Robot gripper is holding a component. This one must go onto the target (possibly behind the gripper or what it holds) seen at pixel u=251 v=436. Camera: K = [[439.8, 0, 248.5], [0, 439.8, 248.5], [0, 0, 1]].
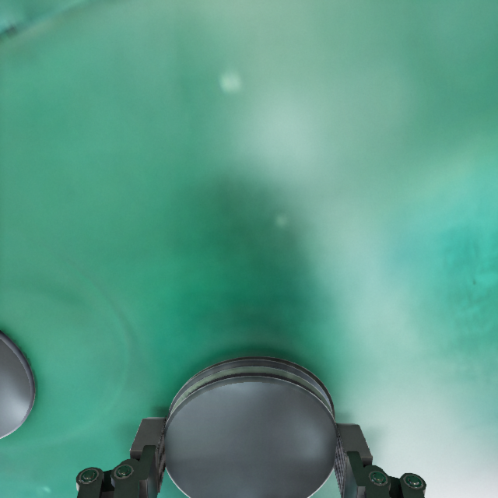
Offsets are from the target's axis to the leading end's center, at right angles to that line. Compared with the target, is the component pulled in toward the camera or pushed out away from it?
Pulled in

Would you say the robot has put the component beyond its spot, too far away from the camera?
No

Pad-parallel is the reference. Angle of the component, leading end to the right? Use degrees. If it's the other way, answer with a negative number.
-1

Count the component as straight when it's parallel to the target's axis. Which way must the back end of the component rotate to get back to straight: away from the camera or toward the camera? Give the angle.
Away from the camera, 3°

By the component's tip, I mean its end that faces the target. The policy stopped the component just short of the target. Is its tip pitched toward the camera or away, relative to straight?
Its tip is pitched away from the camera.
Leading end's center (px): [250, 446]
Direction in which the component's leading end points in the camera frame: [-0.02, -0.37, 0.93]
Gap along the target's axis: 7.0 mm
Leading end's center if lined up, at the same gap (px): [252, 452]
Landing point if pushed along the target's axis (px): [250, 431]
